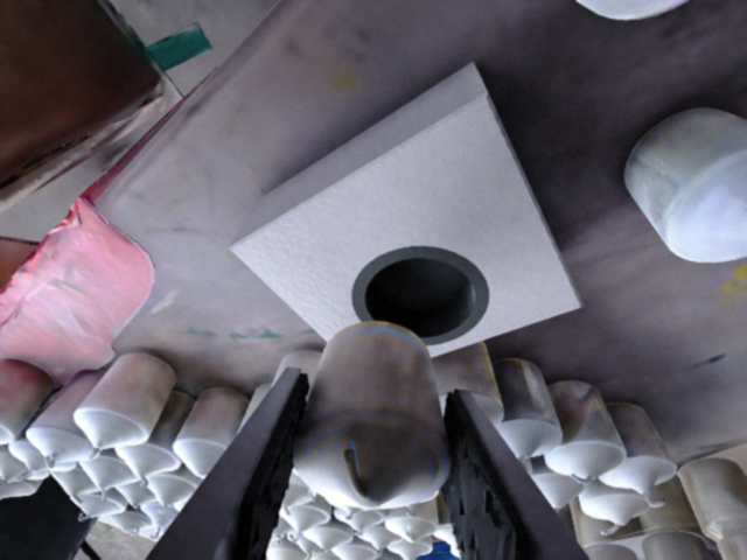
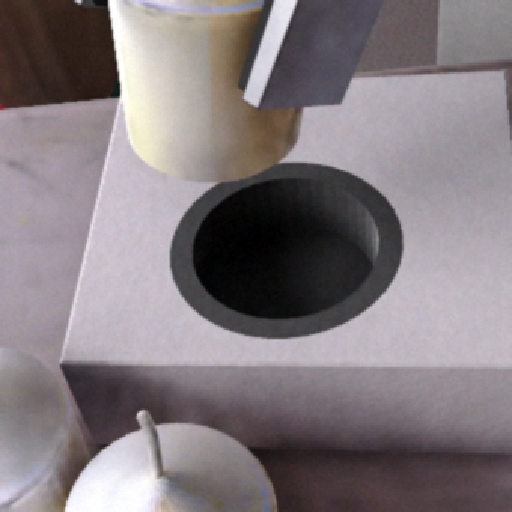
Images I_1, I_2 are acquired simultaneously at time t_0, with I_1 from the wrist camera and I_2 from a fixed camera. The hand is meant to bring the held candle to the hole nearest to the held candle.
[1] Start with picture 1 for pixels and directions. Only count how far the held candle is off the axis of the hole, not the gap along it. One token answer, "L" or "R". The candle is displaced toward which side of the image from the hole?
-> L

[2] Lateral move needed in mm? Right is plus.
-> 14 mm

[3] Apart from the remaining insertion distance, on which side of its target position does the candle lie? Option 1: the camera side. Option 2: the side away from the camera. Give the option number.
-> 2

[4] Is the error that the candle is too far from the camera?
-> Yes

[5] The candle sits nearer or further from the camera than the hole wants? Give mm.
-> Further, 1 mm.

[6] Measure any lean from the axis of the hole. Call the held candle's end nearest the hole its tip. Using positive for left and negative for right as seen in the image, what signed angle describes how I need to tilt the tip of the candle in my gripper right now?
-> -2°

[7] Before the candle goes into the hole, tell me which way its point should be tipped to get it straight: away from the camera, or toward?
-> Toward

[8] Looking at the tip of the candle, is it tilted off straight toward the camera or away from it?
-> Away
